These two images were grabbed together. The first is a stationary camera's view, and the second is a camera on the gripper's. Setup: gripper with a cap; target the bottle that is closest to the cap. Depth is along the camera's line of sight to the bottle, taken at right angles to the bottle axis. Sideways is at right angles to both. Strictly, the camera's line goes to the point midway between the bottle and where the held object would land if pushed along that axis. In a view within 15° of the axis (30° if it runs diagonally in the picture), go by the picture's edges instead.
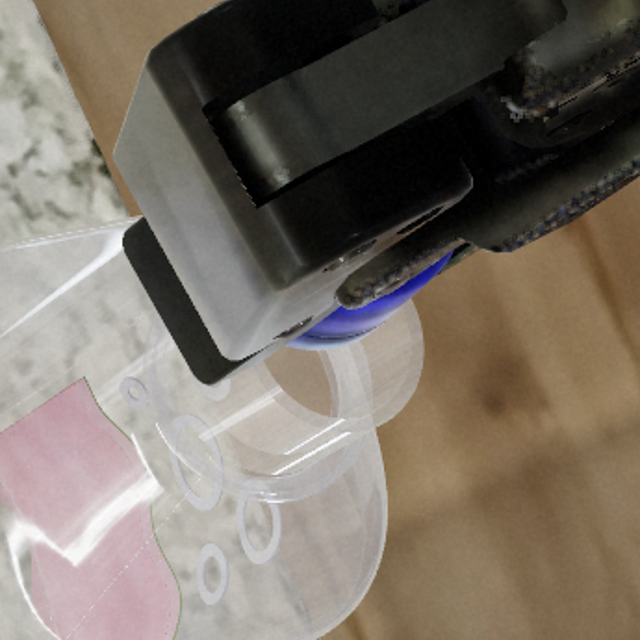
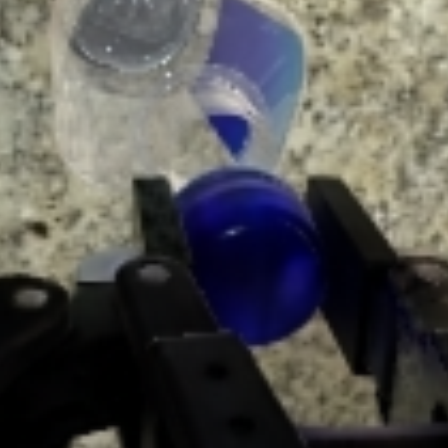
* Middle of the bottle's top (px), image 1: [333, 333]
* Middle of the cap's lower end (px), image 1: [293, 234]
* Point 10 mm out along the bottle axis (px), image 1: [370, 309]
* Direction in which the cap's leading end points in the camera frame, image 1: [-0.44, 0.37, 0.82]
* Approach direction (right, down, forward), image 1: [-0.45, 0.30, 0.84]
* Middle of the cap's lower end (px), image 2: [233, 233]
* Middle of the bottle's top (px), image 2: [221, 164]
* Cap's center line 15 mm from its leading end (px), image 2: [248, 273]
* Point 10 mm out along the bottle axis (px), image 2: [232, 182]
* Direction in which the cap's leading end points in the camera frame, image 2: [-0.04, -0.31, 0.95]
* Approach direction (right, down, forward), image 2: [-0.08, -0.24, 0.97]
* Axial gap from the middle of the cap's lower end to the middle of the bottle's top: 5.8 mm
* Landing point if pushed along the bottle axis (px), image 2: [227, 220]
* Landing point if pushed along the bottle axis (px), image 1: [272, 249]
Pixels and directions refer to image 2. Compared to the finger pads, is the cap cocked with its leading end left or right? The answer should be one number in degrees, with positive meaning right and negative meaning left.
0
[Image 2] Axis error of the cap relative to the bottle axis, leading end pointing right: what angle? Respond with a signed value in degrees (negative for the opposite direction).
4
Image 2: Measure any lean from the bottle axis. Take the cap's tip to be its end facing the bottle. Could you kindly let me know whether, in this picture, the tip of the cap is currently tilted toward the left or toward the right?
The tip is tilted toward the right.
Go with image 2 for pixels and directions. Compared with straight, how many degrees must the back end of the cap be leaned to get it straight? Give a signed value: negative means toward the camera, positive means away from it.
-2°
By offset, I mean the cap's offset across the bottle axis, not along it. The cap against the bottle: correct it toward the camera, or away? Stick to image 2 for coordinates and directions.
toward the camera
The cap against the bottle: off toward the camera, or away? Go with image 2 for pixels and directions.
away
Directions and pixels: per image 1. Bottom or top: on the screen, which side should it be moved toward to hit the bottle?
bottom
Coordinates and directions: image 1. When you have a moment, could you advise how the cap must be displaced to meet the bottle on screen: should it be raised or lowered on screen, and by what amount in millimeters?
Lowered, 12.9 mm
